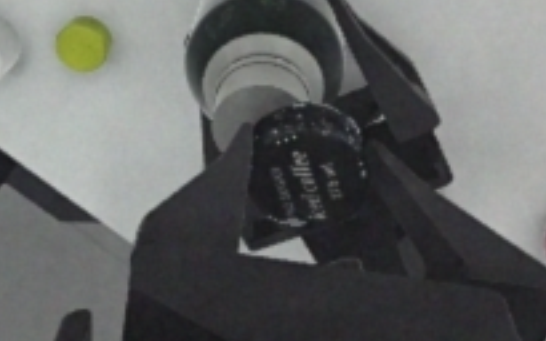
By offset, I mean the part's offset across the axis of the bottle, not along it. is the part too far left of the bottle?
no
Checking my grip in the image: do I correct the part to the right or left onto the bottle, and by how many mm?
Left, 14.2 mm
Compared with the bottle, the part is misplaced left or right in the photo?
Right
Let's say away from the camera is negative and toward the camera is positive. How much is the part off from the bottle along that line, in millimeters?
-4.7 mm
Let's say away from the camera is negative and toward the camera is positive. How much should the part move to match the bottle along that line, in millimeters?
+4.7 mm
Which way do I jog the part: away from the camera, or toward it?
toward
